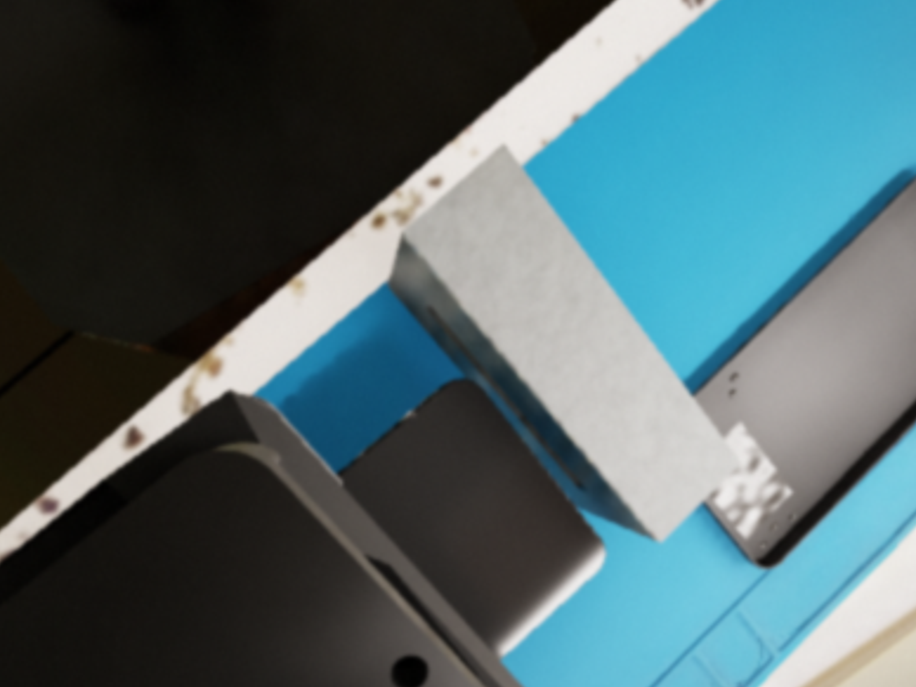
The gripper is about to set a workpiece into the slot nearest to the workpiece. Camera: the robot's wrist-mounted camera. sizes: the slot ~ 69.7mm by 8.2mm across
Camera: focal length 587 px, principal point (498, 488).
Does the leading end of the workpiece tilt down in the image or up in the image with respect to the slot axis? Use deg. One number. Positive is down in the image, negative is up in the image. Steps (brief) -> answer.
Leading end at (541, 465)
30 mm back along its center line: (460, 536)
If it were straight, that would be at (463, 539)
The difference has a component of 4.3 px up in the image
At about 3.61 px/mm, that's 4.3 / 3.61 = 1.2 mm
Its rear end leans asin(1.2 / 30) = 2° that way, so its leading end points down in the image
So: +2
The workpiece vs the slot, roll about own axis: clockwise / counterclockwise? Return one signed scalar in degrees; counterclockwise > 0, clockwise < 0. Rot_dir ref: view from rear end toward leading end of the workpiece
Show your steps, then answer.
Across its leading end, its midline runs from (470, 376) to (605, 546)
Matched to the slot, that would run from (470, 376) to (605, 546)
So it's rolled about 0°
So: 0
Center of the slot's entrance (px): (510, 403)
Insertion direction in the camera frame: [0.72, -0.68, 0.09]
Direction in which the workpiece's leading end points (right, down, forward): [0.75, -0.65, 0.09]
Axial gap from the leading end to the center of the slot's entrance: 6.2 mm
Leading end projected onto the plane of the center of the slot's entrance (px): (556, 450)
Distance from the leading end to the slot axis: 19.1 mm
